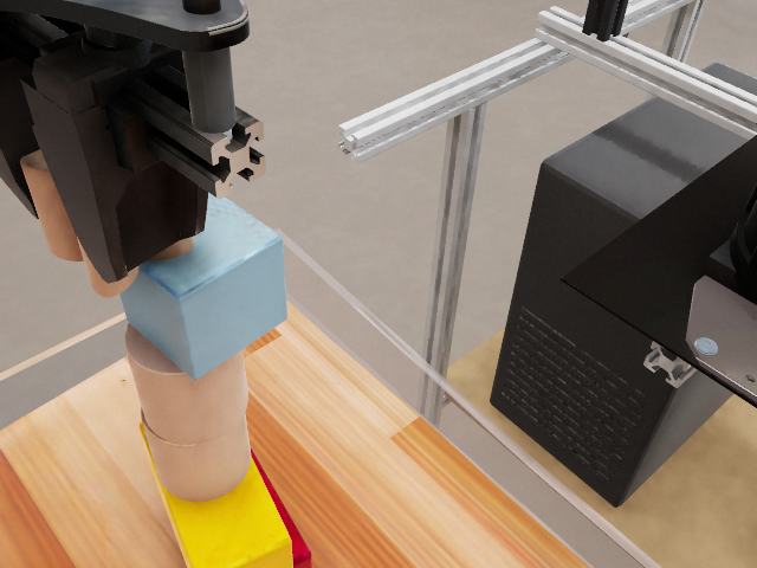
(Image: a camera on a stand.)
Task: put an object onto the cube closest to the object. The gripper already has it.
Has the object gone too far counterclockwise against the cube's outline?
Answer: Yes
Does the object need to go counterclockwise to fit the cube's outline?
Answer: No
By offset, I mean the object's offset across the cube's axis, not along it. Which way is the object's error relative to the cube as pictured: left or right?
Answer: Left
